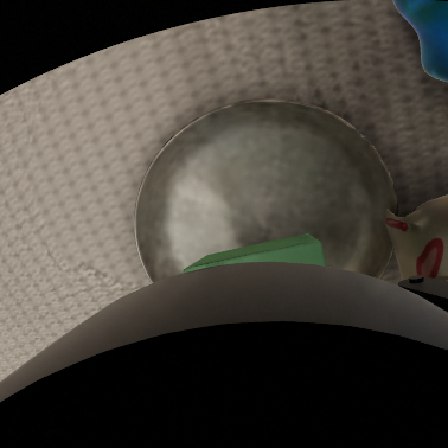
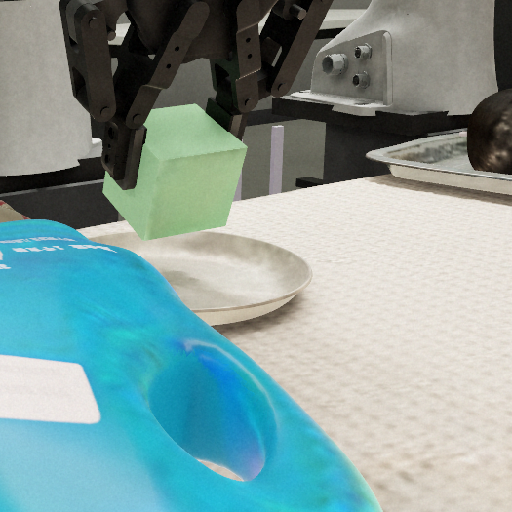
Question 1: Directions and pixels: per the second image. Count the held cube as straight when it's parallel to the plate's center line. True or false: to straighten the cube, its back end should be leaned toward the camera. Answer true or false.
false

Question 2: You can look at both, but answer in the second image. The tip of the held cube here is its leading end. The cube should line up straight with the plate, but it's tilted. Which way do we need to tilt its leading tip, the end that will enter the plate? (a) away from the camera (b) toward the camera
b

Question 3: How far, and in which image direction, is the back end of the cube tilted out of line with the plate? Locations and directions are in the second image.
9° to the right

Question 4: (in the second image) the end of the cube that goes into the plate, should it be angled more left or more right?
right

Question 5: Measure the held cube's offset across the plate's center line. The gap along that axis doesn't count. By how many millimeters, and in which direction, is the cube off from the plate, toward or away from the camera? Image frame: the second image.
18.2 mm away from the camera

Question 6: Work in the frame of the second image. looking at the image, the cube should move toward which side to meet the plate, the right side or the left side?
the right side
